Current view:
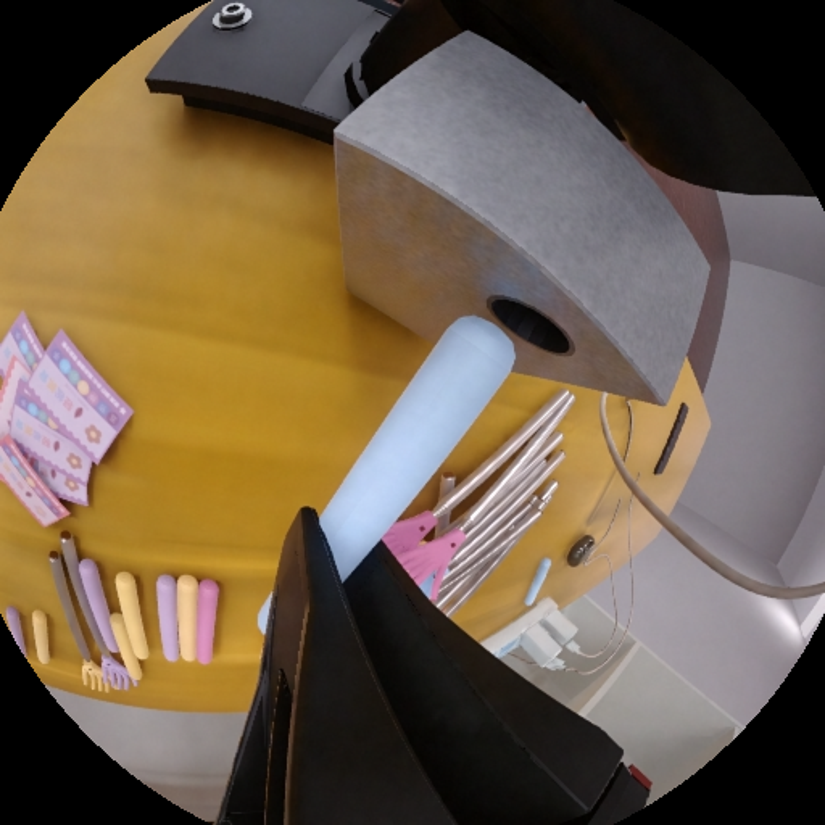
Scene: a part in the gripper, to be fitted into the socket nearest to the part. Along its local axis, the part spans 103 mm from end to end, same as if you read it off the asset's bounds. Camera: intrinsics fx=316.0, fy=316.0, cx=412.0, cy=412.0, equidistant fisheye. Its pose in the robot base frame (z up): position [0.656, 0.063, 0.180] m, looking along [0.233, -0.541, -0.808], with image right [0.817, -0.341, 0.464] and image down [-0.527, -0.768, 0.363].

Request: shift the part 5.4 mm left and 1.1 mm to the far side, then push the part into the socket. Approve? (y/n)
No. That move goes the wrong way. Swing the part's tail end 5° right and 9° to the near side, pivoting on its leading end. Shift the part 5.4 mm right and 1.1 mm to the far side. Then guide it straight in.
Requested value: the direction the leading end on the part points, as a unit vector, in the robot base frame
[0.82, 0.55, 0.16]
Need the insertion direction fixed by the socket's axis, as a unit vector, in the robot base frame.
[0.86, 0.52, 0.00]
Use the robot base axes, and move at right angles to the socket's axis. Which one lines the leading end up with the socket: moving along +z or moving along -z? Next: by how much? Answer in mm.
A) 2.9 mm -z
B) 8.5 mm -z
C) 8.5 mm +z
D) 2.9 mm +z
D
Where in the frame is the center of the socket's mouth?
[530, 327]
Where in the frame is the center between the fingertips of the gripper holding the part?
[315, 552]
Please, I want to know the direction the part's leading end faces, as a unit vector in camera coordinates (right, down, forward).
[0.56, -0.79, -0.24]
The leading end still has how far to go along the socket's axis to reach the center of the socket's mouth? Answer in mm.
3.6 mm
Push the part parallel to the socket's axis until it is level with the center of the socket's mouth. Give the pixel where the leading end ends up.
[505, 310]
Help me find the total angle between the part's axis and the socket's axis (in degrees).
10
